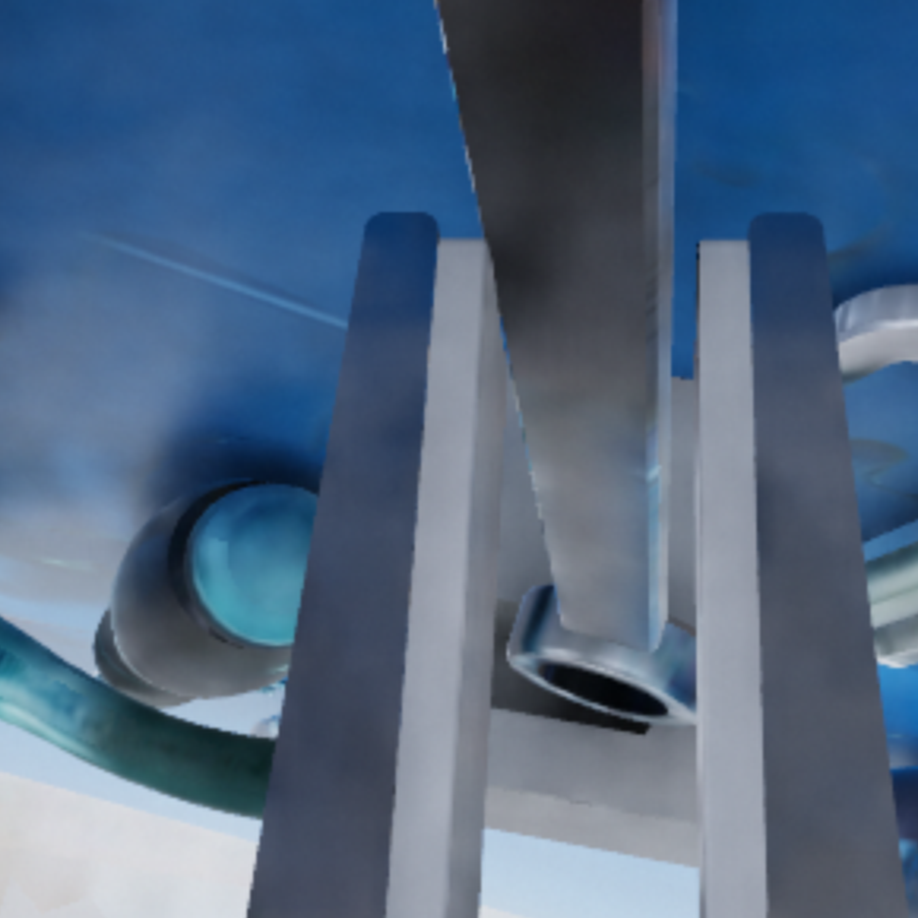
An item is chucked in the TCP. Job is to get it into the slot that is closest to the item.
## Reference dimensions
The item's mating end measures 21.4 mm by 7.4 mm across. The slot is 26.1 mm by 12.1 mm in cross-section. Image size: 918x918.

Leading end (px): (617, 681)
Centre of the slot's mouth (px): (545, 661)
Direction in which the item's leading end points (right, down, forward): [0.06, 0.46, 0.89]
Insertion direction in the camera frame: [0.08, 0.45, 0.89]
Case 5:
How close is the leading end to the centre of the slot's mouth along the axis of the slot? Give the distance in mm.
Unclear from nearly end-on: about 0 to 20 mm. A side view would help.
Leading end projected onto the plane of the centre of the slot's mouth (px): (619, 690)
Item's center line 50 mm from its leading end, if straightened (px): (591, 546)
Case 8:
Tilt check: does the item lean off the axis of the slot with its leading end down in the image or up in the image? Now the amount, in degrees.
0 degrees
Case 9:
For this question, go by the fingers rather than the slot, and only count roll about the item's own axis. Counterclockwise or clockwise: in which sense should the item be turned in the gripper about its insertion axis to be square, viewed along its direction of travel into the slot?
Counterclockwise
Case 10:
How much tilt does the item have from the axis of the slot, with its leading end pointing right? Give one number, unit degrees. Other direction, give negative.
-1
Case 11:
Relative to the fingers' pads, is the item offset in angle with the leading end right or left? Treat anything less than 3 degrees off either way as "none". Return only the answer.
none
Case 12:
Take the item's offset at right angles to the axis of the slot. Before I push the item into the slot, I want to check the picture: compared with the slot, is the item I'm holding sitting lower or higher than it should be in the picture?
lower
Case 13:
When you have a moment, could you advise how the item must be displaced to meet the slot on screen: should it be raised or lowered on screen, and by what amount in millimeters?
Raised, 3 mm
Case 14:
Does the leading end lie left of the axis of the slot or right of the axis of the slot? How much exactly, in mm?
Right, 8 mm
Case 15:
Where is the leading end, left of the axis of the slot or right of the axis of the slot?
Right
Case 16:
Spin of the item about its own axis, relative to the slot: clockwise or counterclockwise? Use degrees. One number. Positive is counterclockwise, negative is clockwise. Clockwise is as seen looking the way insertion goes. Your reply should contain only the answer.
-6
